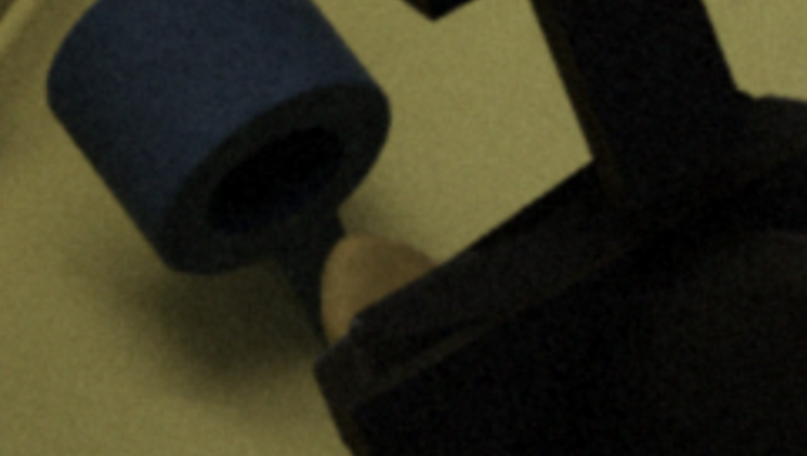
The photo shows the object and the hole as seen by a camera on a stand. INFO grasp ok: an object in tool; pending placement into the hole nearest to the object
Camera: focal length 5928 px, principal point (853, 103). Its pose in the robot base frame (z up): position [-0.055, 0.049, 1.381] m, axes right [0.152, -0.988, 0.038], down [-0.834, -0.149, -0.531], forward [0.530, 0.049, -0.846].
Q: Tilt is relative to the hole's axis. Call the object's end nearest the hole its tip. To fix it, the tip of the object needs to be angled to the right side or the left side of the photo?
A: It needs to be angled to the left side.
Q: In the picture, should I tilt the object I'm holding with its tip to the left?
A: Yes
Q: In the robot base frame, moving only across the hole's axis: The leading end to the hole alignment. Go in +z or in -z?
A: -z
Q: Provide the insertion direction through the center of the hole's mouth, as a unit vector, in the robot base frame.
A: [0.72, 0.70, 0.00]
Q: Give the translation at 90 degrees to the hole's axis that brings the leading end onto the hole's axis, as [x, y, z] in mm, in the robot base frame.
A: [-1.4, 1.4, -4.1]
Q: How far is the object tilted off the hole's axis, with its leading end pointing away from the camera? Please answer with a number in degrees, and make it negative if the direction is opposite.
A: -1
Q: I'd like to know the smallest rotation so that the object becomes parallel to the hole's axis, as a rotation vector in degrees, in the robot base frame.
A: [-2, 2, 4]
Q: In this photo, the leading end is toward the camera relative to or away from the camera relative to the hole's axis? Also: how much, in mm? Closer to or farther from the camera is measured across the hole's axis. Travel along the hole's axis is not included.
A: toward, 3.4 mm
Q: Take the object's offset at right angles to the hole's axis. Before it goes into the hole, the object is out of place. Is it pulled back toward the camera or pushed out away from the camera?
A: Pulled back
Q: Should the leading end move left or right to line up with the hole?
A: left
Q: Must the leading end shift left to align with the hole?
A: yes
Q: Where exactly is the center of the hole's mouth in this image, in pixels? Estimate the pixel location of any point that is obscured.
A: (276, 180)
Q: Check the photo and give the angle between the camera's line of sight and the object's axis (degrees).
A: 65 deg
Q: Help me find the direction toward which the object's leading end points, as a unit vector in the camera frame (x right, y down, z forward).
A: [-0.52, -0.76, 0.40]
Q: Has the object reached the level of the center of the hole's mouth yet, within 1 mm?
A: no
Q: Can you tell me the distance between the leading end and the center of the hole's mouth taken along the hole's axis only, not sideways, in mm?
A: 16.6 mm
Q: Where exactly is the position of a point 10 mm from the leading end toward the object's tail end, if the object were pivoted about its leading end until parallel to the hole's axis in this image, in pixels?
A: (384, 287)
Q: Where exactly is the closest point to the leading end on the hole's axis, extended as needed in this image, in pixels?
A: (336, 259)
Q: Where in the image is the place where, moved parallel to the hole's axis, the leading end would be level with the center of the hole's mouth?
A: (286, 159)
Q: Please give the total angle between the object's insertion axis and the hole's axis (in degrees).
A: 5 deg
